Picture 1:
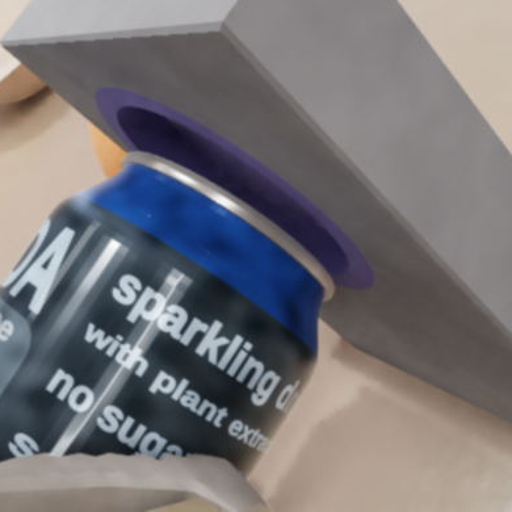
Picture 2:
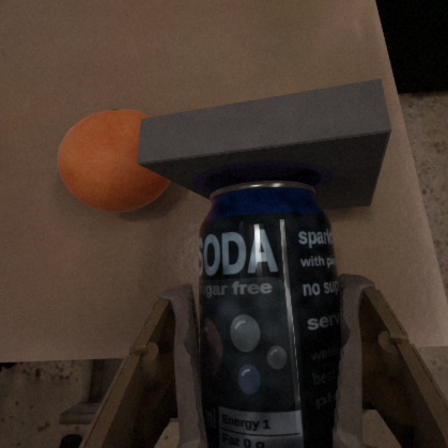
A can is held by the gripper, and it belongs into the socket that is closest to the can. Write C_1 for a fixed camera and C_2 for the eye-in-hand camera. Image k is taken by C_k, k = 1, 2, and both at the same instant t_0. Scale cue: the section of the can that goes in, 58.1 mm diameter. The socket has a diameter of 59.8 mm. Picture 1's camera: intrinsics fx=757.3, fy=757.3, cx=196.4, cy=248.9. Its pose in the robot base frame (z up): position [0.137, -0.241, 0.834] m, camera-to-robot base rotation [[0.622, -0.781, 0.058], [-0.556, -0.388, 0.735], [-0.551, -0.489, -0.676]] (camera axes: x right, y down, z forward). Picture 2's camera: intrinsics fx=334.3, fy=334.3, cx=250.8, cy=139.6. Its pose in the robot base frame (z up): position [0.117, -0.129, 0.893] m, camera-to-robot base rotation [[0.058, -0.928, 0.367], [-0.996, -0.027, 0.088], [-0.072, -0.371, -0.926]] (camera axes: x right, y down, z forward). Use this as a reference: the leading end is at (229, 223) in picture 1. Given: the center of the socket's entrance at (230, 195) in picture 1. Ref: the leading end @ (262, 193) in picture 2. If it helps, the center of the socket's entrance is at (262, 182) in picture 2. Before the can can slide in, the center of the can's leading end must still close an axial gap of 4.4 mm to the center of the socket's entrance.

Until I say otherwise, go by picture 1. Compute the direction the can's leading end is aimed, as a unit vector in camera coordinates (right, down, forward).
[0.55, -0.83, 0.13]
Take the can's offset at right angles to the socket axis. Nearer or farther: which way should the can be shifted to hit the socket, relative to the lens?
Nearer
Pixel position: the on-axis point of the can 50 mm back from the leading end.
(101, 416)
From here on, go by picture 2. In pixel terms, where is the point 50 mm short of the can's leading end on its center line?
(269, 298)
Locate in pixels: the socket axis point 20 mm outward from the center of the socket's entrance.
(264, 222)
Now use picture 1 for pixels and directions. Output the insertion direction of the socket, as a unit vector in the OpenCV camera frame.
[0.57, -0.81, 0.13]
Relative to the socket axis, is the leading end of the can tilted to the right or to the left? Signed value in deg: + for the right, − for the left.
-1.2
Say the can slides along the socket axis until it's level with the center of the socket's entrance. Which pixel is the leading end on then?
(240, 207)
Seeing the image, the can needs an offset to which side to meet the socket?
The left
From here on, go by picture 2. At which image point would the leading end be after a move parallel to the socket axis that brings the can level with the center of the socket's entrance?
(261, 185)
